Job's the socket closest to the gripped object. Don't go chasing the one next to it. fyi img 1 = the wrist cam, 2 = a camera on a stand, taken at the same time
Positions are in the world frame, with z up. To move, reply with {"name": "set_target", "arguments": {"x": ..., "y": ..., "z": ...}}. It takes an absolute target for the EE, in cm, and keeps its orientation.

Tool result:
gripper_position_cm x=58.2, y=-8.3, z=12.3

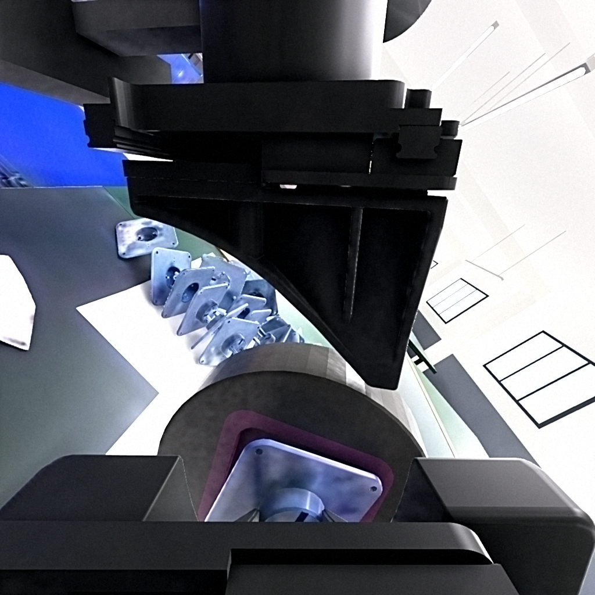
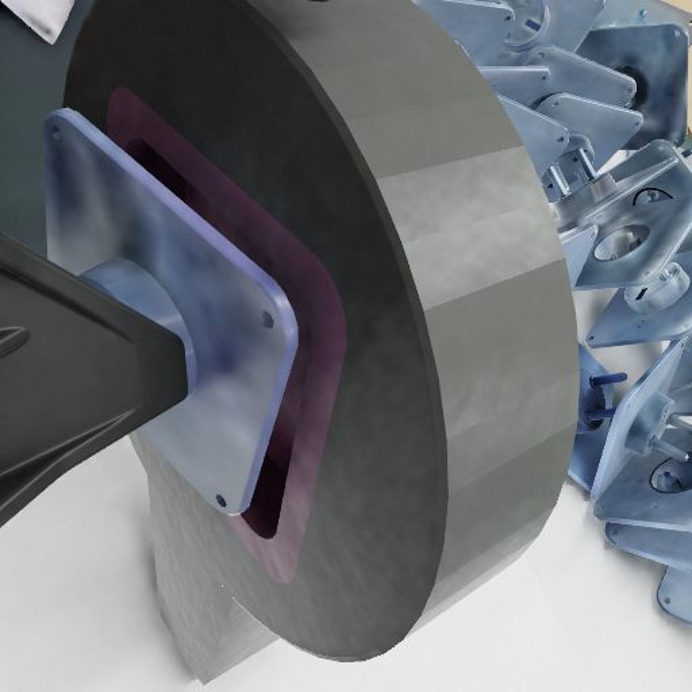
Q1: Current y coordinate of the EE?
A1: -8.3 cm
